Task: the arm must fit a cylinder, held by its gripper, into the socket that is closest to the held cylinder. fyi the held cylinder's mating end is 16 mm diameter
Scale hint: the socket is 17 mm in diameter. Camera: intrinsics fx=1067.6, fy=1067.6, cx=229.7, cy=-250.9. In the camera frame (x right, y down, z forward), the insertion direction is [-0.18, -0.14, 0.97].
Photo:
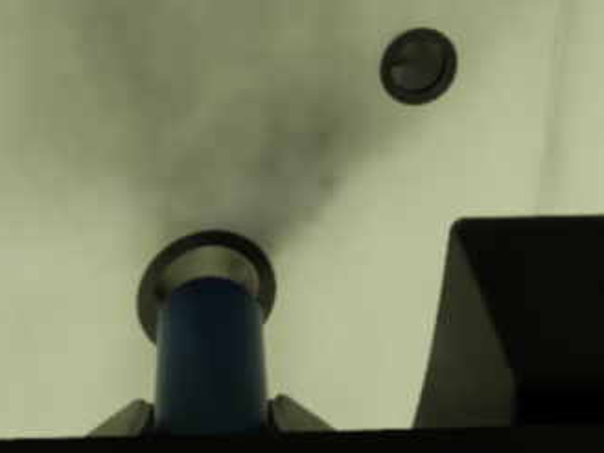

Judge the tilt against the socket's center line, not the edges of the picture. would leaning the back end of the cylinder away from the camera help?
no
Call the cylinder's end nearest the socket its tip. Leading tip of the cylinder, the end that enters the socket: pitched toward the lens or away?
Toward the lens
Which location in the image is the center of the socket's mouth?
(207, 296)
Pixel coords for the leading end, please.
(210, 319)
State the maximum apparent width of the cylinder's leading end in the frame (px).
104
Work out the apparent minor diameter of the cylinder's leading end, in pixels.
90
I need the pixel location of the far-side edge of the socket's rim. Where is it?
(218, 343)
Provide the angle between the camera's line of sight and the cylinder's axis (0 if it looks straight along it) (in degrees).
40
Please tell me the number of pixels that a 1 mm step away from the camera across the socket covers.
5.7
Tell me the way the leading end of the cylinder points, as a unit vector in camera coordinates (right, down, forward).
[-0.02, -0.20, 0.98]
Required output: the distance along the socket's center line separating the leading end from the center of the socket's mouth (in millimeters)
5.0
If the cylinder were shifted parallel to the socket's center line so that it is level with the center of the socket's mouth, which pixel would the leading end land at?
(205, 298)
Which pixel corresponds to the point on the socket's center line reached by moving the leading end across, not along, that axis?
(212, 316)
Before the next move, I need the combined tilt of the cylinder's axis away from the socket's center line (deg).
10
